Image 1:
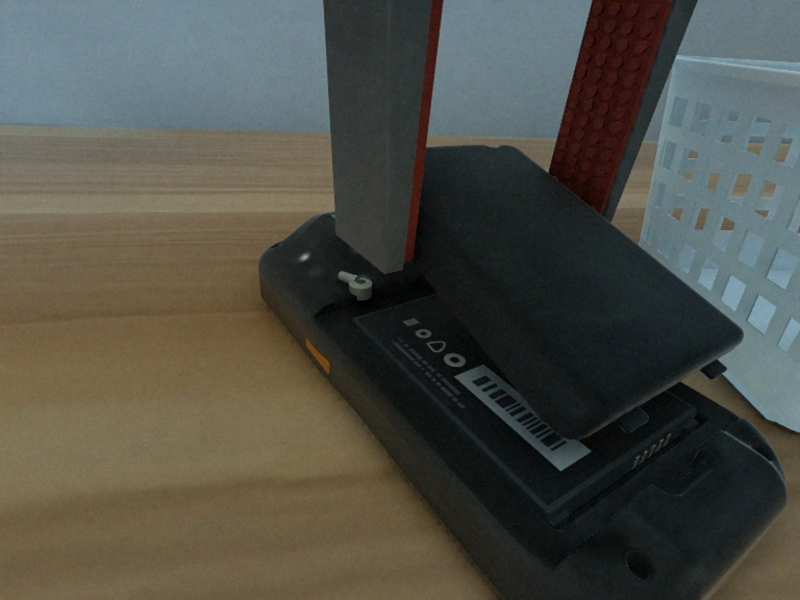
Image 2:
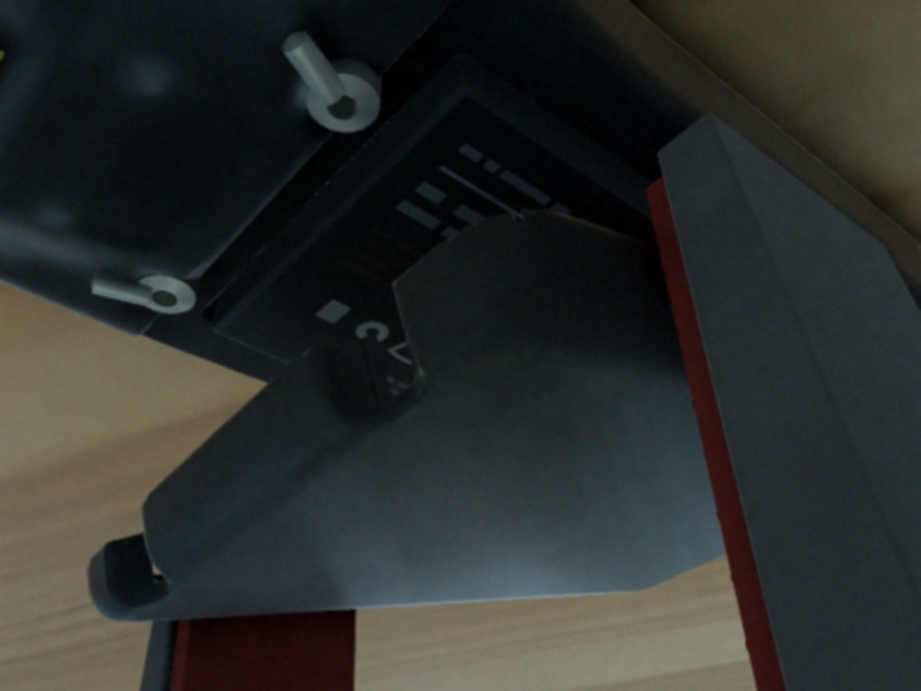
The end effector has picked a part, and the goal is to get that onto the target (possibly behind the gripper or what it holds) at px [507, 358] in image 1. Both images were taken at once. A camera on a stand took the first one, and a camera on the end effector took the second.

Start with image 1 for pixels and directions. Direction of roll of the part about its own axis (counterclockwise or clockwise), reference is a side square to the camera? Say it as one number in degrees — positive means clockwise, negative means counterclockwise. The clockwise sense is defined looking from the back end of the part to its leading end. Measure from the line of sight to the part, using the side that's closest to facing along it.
+29.3
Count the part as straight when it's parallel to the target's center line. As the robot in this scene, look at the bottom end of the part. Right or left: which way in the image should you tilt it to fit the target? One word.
right
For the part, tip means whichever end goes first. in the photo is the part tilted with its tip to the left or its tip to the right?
left
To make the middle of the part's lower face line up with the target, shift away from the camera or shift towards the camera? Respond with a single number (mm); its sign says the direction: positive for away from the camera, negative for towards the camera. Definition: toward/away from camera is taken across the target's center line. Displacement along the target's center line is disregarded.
-10.9
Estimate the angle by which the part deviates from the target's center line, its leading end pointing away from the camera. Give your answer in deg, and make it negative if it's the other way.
+8.9
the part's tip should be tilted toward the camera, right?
yes
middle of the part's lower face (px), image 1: [533, 258]
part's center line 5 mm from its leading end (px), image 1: [542, 242]
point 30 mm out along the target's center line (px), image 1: [530, 253]
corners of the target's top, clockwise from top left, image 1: [348, 317], [485, 277], [702, 409], [549, 517]
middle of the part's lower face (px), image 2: [579, 461]
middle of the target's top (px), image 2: [547, 346]
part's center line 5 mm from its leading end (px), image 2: [593, 504]
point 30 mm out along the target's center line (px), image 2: [562, 553]
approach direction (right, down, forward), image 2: [-0.01, -0.80, 0.60]
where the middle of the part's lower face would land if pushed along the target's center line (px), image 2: [564, 294]
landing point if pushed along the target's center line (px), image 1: [515, 337]
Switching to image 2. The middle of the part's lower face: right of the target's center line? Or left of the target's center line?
right
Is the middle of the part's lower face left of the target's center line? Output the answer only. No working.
no
